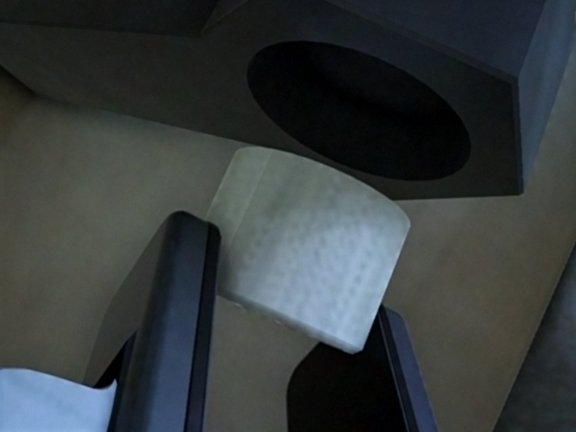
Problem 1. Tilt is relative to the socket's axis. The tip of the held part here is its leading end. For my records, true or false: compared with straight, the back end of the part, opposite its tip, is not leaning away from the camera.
False
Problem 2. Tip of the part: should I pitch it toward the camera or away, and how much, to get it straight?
Away, 4.4°
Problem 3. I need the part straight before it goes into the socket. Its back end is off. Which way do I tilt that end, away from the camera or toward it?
Toward the camera.
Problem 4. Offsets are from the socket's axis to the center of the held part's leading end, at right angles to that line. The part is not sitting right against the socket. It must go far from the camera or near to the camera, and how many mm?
Near to the camera, by 9.1 mm.
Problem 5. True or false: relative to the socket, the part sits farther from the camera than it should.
True
